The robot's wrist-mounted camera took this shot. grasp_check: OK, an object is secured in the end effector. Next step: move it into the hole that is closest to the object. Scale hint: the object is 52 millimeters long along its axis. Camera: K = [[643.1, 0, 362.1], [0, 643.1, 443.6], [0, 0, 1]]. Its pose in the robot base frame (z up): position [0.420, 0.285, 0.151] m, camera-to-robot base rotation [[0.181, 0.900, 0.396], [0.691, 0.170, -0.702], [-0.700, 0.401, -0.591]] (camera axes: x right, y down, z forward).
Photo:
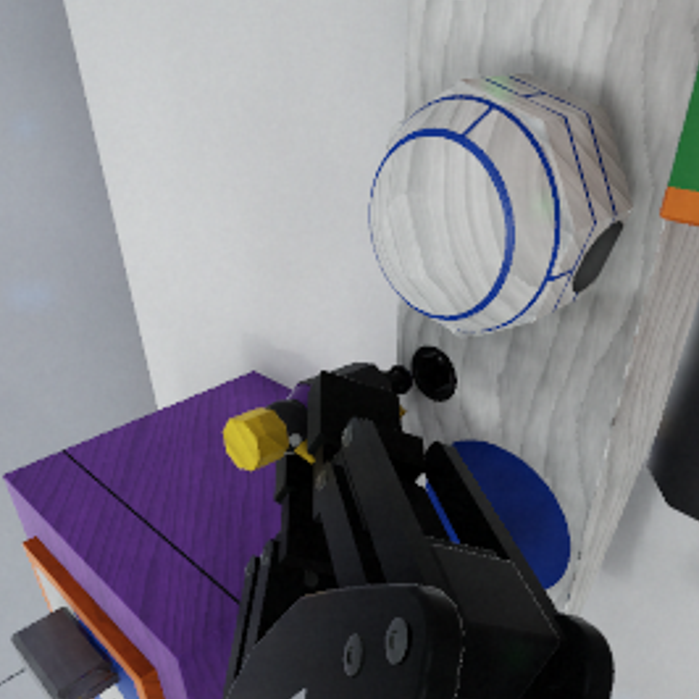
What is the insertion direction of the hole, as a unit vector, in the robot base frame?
[0.00, 0.00, -1.00]
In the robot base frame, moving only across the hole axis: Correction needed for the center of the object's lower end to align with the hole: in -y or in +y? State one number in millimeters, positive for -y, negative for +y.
-8
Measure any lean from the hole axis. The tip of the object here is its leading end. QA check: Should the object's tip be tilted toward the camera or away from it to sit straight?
The tip should be tilted 7° toward the camera.
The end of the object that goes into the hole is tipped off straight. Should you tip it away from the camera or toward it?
toward
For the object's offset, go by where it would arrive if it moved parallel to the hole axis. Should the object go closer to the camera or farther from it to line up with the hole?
Closer
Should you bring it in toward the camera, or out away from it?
In toward the camera
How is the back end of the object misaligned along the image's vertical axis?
Tilted up
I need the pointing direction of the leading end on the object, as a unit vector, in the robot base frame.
[0.10, -0.09, -0.99]
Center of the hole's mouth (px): (433, 374)
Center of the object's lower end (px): (405, 377)
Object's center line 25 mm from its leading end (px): (335, 406)
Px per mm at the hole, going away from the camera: 3.0
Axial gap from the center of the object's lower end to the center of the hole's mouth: 1 mm
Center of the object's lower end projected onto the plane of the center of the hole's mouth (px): (408, 375)
